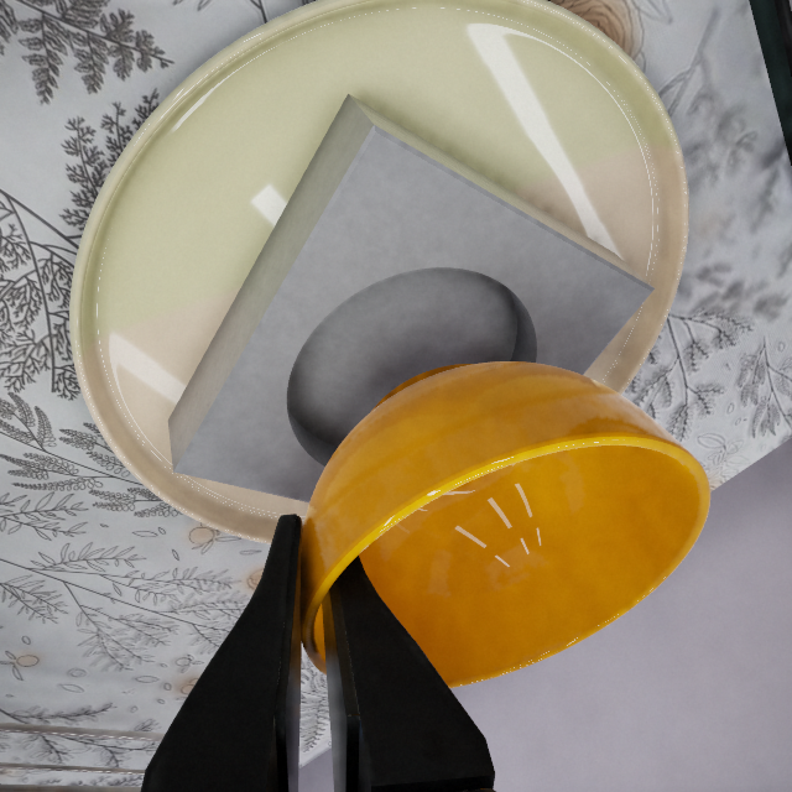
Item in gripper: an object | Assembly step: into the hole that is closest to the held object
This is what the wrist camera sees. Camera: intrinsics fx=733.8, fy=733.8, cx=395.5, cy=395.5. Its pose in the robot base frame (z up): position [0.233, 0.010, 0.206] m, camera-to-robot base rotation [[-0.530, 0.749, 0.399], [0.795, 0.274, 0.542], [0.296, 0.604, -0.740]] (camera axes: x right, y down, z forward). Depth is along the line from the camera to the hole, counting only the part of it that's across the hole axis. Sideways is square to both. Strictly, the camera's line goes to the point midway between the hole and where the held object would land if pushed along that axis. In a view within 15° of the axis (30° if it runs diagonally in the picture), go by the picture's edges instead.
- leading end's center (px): [440, 427]
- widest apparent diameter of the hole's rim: 264 px
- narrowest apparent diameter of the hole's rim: 195 px
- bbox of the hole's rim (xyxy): [286, 268, 536, 481]
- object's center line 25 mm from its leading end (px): [469, 489]
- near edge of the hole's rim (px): [364, 288]
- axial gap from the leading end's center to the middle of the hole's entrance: 16.0 mm
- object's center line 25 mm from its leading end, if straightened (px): [470, 482]
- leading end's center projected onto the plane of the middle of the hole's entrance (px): [424, 396]
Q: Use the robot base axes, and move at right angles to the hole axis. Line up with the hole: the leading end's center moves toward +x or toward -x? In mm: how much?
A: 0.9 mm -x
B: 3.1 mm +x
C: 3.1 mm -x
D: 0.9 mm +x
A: C
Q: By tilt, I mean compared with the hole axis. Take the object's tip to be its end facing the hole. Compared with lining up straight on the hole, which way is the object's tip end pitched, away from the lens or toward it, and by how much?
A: Toward the lens, 5°
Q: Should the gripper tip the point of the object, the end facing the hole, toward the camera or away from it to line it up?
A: Away from it
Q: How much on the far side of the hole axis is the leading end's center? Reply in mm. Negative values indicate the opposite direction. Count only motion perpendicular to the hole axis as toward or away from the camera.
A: +6.1
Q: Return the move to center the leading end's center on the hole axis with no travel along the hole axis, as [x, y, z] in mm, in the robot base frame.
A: [-3.1, -5.2, 0.0]
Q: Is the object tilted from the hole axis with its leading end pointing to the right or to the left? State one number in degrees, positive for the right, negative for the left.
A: +3
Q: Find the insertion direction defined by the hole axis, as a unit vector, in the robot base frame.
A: [0.00, 0.00, -1.00]
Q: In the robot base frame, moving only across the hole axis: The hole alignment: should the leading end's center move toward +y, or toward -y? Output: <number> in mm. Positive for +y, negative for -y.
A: -5.2
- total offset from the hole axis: 6.1 mm
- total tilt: 6°
